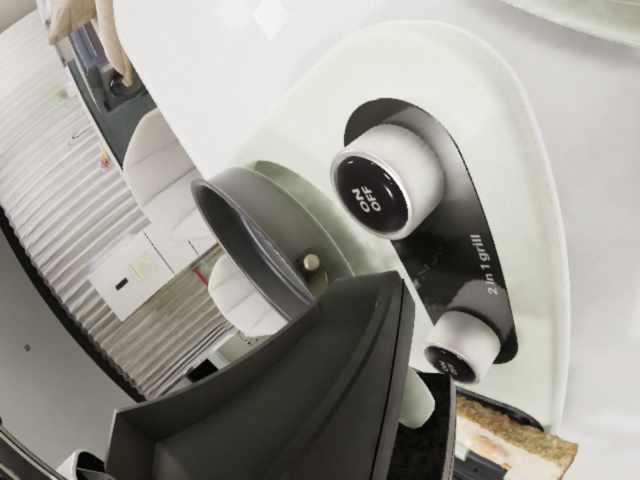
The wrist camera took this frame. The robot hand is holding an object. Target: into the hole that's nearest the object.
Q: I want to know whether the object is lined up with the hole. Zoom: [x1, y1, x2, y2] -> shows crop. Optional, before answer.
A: [80, 30, 460, 410]
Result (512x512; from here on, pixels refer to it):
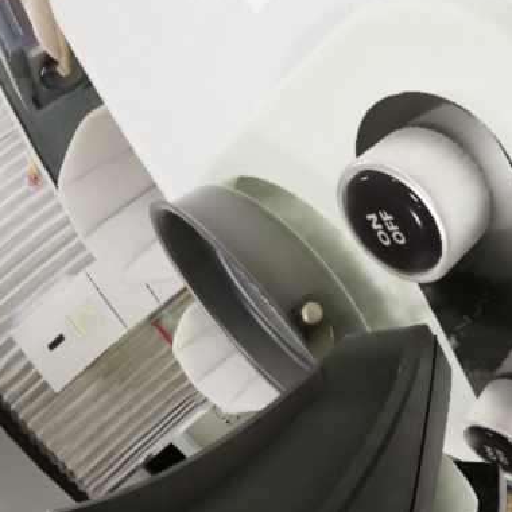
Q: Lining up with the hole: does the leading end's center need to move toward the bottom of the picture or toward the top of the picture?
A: down
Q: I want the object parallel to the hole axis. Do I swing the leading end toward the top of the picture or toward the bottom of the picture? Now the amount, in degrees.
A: down, 1°
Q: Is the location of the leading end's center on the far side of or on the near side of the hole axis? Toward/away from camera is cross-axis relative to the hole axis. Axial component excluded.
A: far side
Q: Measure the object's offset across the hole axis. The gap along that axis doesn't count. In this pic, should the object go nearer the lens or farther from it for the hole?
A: Nearer
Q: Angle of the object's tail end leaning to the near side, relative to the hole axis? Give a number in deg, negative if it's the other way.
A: -1
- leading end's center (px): [285, 293]
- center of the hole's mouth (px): [308, 304]
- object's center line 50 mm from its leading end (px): [217, 352]
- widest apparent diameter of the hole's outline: 293 px
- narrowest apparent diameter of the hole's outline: 108 px
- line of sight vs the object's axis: 73°
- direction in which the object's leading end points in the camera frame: [0.69, -0.61, 0.38]
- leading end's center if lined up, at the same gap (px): [305, 307]
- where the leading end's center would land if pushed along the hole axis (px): [288, 290]
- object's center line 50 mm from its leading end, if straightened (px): [216, 351]
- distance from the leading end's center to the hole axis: 1.61 cm
